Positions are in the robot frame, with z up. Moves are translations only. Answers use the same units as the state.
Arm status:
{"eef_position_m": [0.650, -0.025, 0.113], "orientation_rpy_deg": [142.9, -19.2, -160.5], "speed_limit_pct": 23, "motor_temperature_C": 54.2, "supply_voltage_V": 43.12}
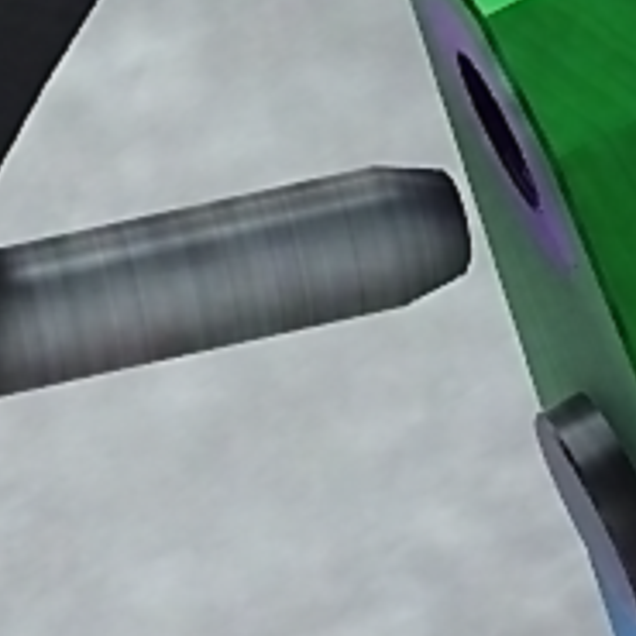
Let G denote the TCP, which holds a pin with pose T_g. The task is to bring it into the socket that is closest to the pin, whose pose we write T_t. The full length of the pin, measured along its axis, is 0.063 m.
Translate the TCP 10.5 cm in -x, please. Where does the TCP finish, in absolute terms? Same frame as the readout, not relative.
[0.545, -0.025, 0.113]
